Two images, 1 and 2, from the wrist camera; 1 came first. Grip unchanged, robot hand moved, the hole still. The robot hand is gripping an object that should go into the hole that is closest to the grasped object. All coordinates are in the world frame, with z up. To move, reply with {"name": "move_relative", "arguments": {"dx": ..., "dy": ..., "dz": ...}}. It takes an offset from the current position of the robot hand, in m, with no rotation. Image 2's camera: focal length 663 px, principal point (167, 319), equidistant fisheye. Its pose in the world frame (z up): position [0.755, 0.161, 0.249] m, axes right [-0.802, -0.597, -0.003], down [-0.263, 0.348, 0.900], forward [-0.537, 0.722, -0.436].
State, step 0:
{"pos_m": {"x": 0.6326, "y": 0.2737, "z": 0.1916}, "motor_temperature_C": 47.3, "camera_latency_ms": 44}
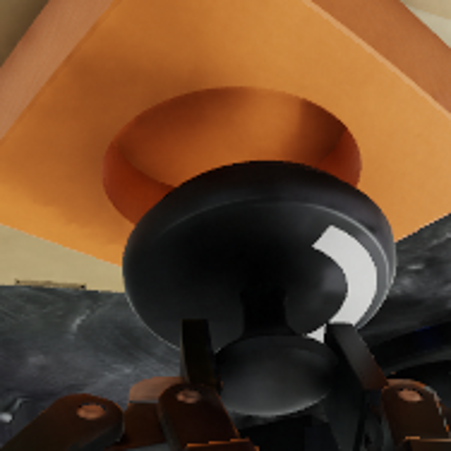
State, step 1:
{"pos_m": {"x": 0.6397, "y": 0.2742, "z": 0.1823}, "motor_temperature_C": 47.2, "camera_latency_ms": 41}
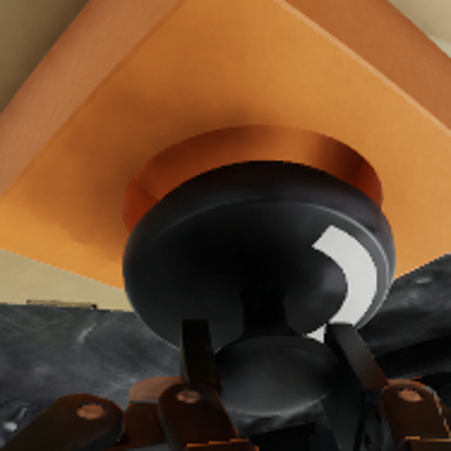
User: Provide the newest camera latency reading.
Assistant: 41 ms
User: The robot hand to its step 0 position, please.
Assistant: {"name": "move_relative", "arguments": {"dx": -0.0071, "dy": -0.0005, "dz": 0.0093}}
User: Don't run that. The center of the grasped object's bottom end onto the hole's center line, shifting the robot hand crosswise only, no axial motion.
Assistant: {"name": "move_relative", "arguments": {"dx": 0.0008, "dy": 0.0000, "dz": 0.0000}}
